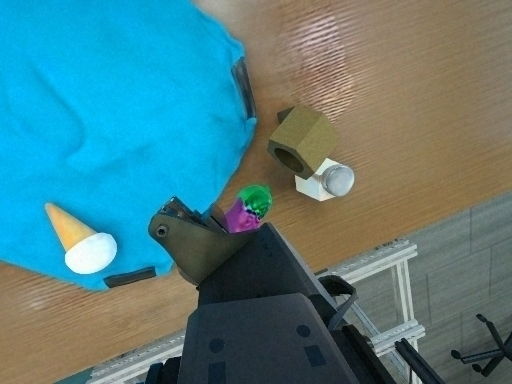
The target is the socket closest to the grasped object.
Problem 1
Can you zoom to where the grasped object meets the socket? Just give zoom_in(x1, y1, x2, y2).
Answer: zoom_in(230, 140, 380, 290)
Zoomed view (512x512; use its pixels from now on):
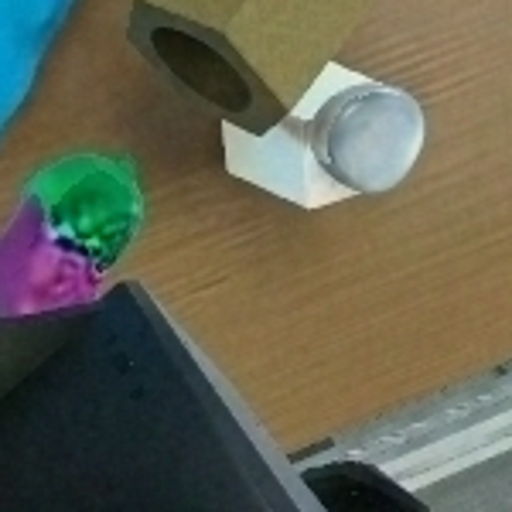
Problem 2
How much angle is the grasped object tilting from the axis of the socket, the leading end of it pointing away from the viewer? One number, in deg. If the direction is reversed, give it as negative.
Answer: -1
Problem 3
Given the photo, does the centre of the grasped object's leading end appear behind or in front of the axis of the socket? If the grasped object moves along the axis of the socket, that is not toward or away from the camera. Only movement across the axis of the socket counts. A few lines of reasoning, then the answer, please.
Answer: Leading end at (131, 159), socket at (200, 71)
Gap along the axis ≈ 25.6 mm
Pushed straight in, it lands at (195, 77)
Its miss has a component of 7.6 px away from the viewer
Scale that way ≈ 1.52 px/mm
Offset = 7.6 / 1.52 = 5.0 mm
Answer: behind
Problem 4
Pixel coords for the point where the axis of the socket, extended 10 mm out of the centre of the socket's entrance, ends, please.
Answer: (174, 104)
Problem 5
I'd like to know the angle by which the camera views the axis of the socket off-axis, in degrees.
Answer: 69°
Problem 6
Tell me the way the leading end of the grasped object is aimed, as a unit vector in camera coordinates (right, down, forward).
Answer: [0.67, -0.73, 0.13]
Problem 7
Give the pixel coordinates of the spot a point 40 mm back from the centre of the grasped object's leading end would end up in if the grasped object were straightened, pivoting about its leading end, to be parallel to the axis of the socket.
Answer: (23, 295)
